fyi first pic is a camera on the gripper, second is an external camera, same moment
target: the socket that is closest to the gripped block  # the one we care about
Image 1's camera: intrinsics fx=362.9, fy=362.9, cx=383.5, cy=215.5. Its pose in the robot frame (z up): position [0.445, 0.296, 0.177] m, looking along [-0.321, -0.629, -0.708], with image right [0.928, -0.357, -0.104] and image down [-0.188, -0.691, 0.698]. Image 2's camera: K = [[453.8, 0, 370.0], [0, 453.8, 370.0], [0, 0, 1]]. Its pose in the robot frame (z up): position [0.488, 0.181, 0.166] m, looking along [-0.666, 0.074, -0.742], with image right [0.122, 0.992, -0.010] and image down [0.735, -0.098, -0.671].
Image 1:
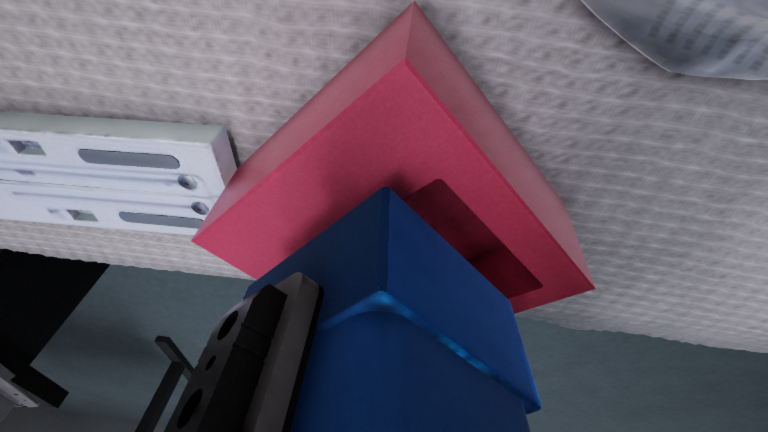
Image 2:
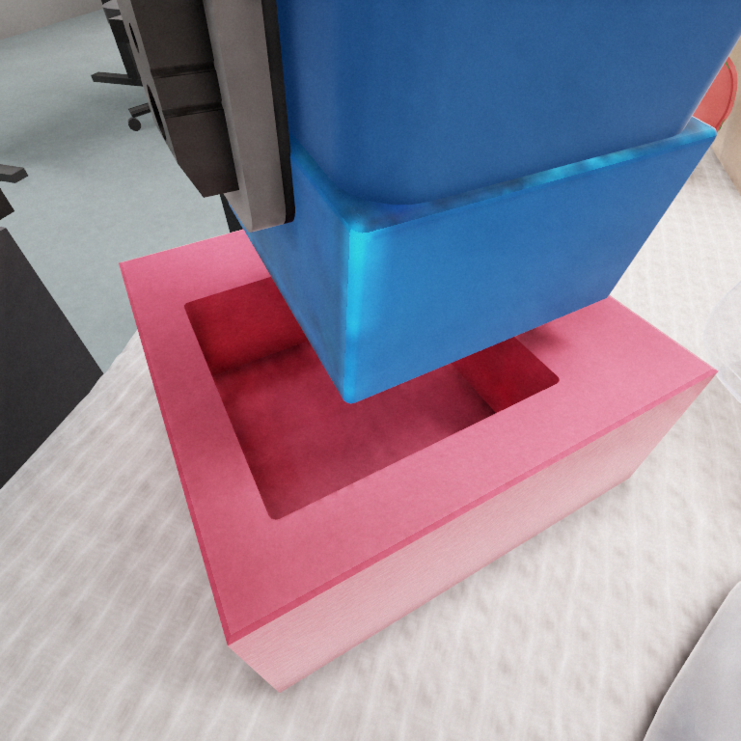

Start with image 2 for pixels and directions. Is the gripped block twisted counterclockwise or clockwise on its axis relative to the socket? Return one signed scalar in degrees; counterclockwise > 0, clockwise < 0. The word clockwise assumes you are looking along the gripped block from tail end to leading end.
0
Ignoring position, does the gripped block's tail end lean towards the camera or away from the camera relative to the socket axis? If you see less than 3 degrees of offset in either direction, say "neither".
Towards
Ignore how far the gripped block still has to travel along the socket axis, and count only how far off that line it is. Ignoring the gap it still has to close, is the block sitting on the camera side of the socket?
No
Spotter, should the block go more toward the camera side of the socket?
Yes
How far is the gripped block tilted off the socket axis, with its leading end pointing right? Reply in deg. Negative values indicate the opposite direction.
-5
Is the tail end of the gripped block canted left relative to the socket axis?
No
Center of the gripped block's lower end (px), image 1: (379, 295)
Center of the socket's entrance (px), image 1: (420, 272)
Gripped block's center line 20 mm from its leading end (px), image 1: (376, 349)
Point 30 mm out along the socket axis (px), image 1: (418, 345)
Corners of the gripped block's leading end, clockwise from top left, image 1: (245, 288), (386, 184), (511, 302), (374, 365)
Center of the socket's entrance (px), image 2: (356, 339)
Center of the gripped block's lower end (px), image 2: (409, 246)
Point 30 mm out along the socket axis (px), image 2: (350, 227)
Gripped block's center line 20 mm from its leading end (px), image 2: (423, 162)
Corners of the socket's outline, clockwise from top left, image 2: (182, 304), (403, 235), (562, 380), (271, 522)
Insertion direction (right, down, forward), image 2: [0.01, 0.67, 0.74]
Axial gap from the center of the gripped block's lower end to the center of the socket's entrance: 18 mm
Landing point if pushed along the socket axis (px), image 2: (405, 307)
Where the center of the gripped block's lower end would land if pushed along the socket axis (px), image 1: (384, 254)
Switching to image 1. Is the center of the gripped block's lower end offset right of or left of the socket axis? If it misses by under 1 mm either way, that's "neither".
Left
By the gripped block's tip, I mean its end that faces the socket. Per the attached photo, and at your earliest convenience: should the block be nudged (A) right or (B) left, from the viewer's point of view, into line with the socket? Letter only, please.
A
